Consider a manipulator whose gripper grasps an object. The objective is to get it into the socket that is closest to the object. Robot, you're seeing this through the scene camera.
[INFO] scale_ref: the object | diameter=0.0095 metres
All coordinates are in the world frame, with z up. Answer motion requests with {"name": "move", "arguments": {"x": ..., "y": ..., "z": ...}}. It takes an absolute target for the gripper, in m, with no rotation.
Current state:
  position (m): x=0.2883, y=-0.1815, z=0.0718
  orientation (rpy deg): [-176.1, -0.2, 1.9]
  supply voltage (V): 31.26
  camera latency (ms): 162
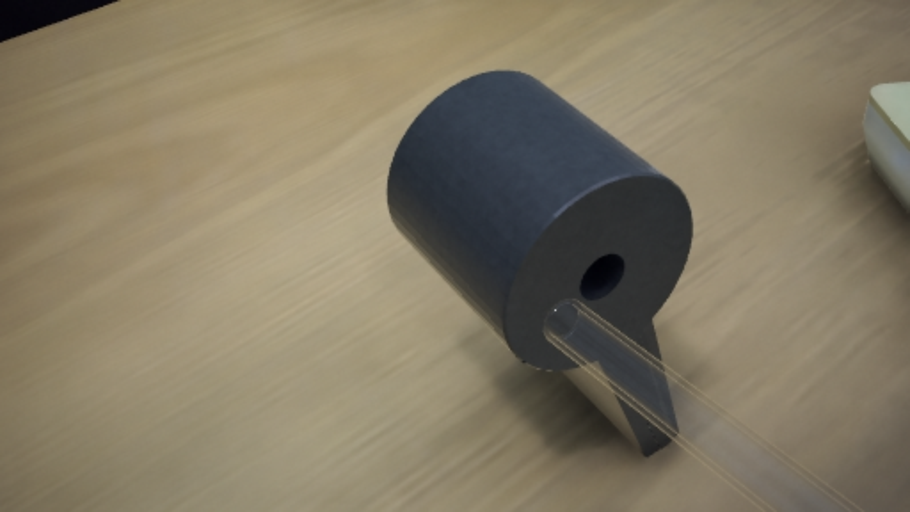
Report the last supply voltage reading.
31.26 V
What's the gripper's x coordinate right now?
0.2883
